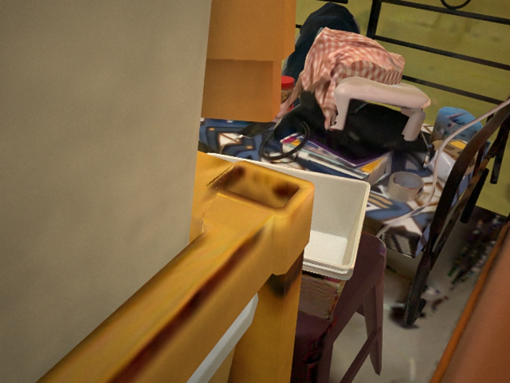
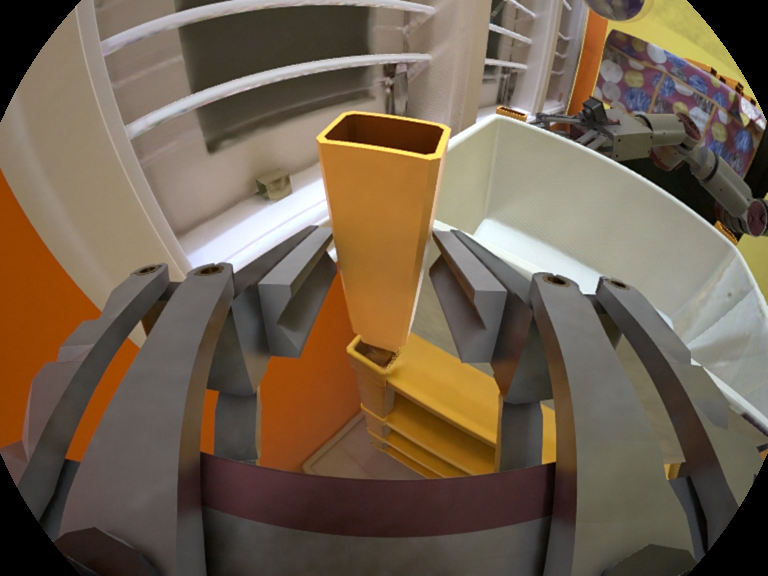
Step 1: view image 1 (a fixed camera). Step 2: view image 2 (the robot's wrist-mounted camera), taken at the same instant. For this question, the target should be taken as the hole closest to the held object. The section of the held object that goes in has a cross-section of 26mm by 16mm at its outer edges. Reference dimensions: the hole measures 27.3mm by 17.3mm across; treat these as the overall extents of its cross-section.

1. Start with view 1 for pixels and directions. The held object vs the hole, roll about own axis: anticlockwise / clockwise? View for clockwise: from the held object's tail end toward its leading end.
Anticlockwise

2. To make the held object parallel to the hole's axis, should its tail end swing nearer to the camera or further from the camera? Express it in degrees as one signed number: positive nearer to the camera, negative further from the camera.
7

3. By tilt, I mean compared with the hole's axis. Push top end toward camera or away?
toward

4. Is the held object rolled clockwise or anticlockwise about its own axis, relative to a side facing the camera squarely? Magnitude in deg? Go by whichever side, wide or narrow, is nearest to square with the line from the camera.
18° clockwise

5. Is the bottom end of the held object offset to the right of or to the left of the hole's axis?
Left

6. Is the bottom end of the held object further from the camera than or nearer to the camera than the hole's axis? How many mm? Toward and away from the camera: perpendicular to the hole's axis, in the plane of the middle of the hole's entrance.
3.9 mm further

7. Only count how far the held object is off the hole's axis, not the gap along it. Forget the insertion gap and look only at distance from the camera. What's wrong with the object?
Too far from the camera.

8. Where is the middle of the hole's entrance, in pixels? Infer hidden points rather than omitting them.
(260, 186)

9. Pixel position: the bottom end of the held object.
(240, 112)

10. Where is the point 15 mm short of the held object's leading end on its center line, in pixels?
(238, 68)

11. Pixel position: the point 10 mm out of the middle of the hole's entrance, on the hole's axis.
(260, 163)

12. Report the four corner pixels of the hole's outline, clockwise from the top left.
(217, 186), (242, 166), (302, 186), (280, 210)

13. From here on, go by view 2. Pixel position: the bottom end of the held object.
(382, 336)

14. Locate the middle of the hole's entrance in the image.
(373, 350)

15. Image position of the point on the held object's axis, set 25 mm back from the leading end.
(383, 320)

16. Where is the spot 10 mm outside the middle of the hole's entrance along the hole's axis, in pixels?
(373, 344)

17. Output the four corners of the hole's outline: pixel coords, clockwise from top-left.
(365, 333), (394, 351), (381, 368), (352, 349)

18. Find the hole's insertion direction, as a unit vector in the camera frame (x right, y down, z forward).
[0.00, 0.63, 0.77]

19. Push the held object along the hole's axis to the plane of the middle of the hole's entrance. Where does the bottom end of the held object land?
(382, 355)

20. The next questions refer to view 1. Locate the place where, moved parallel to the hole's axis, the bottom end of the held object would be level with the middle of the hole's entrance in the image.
(241, 180)
